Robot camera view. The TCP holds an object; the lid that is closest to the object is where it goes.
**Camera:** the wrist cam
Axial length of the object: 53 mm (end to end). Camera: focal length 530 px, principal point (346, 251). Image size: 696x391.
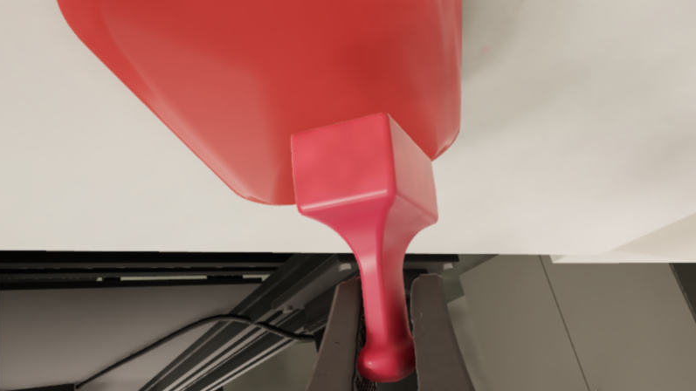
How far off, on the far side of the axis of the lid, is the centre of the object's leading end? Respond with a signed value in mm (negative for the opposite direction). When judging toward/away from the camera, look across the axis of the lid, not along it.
-12
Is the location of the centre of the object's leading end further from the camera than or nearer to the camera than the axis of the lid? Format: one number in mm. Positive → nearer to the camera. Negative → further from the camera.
12
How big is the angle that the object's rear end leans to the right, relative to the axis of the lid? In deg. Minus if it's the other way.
-8
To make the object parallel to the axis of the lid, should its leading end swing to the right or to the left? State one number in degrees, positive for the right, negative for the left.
-8
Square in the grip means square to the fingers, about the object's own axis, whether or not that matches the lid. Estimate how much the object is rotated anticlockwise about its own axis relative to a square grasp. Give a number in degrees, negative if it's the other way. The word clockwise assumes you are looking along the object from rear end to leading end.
10
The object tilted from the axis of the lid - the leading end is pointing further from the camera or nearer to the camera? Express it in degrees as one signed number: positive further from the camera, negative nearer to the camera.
-12
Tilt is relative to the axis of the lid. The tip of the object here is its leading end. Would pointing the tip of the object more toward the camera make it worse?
Yes
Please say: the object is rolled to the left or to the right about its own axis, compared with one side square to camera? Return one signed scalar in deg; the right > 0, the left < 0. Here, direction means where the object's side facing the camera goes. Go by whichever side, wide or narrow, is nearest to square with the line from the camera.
-17
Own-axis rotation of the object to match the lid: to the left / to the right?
right
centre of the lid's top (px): (319, 104)
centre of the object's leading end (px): (368, 148)
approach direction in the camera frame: [-0.22, -0.92, 0.33]
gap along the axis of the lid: 24 mm
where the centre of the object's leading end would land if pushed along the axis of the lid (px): (346, 66)
